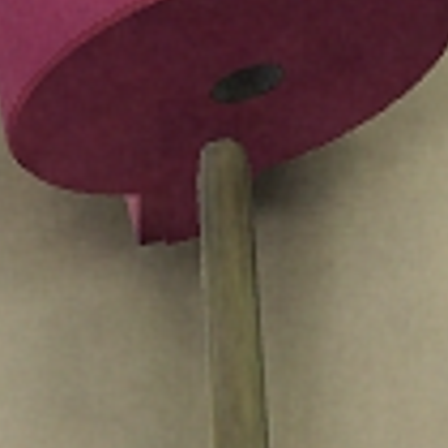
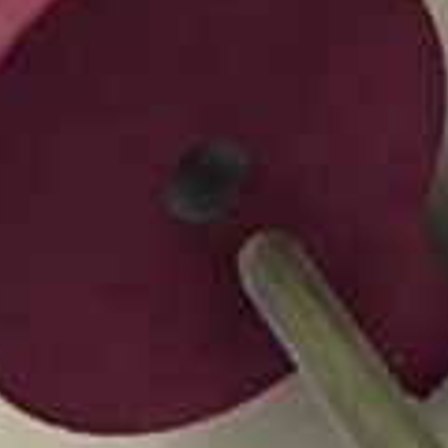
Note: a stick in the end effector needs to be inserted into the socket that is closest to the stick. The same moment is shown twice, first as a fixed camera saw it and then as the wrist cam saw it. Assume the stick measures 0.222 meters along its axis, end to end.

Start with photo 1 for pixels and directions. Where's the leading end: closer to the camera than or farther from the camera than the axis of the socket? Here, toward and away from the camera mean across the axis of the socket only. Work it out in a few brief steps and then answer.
Photo 1: leading end at [222, 144], socket at [247, 83]
Photo 2: leading end at [259, 248], socket at [206, 181]
Let g be the gap along the axis, d the offset away from photo 1's camera, and s the offset to the right in photo 1
s ≈ -3.8 mm
In photo 1 it looks 4.5 mm out along the axis: 0.9 g + 0.43 d + 0.01 s = 4.5
In photo 2 it looks 6.7 mm out along the axis: 0.49 g + 0.83 d - 0.26 s = 6.7
Solving: g = 2.4 mm, d = 5.4 mm
Answer: farther
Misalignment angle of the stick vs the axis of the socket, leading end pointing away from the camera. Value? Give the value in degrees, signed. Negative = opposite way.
-1
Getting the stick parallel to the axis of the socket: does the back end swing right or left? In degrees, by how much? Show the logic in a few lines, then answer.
Leading end at [222, 144]
10 mm back along its center line: [228, 251]
If it were straight, that would be at [254, 243]
The difference has a component of 27.0 px left
At about 11.82 px/mm, that's 27.0 / 11.82 = 2.3 mm
Its back end leans asin(2.3 / 10) = 13° that way, so its leading end points right
Answer: right, 13°
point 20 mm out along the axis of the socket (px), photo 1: [317, 288]
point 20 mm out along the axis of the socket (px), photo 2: [326, 258]
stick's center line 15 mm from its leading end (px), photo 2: [333, 356]
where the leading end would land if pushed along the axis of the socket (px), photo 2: [246, 239]
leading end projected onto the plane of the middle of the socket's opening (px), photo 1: [215, 121]
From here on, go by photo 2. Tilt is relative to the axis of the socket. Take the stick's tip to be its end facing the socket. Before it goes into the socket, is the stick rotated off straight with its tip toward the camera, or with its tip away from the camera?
It's rotated with its tip toward the camera.
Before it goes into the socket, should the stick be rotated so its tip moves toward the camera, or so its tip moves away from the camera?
It should be rotated so its tip moves away from the camera.
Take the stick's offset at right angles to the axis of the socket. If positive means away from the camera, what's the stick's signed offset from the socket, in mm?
+6.3 mm
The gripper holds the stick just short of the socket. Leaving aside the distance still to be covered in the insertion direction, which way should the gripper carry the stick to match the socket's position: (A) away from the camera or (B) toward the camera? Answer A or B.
B
